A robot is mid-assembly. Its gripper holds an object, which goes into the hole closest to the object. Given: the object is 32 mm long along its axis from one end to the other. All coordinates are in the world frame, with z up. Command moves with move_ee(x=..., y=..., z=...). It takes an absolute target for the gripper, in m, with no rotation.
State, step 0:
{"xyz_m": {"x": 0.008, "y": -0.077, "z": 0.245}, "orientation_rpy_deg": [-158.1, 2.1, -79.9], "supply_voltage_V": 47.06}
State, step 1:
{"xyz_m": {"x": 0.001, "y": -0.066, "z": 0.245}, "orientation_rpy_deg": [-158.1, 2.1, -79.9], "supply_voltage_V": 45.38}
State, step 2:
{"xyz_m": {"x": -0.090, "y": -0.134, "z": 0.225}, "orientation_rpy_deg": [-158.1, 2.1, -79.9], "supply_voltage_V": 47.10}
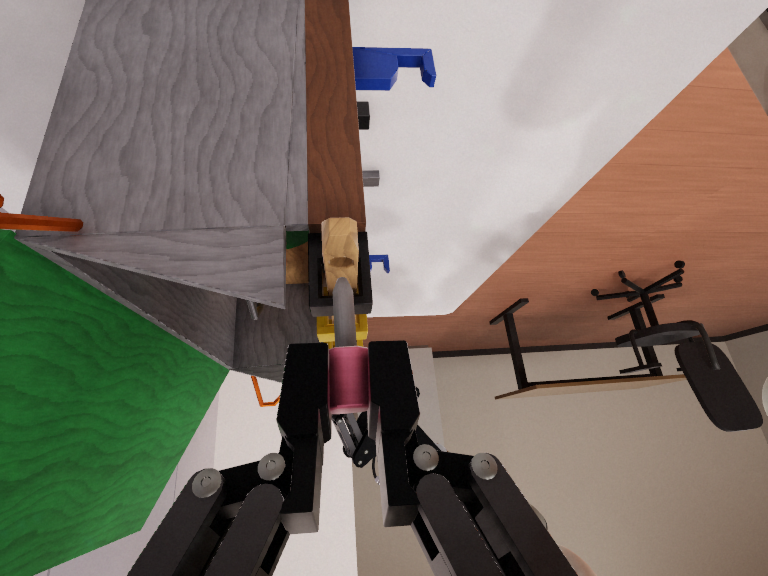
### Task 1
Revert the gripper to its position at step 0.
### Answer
move_ee(x=0.008, y=-0.077, z=0.245)
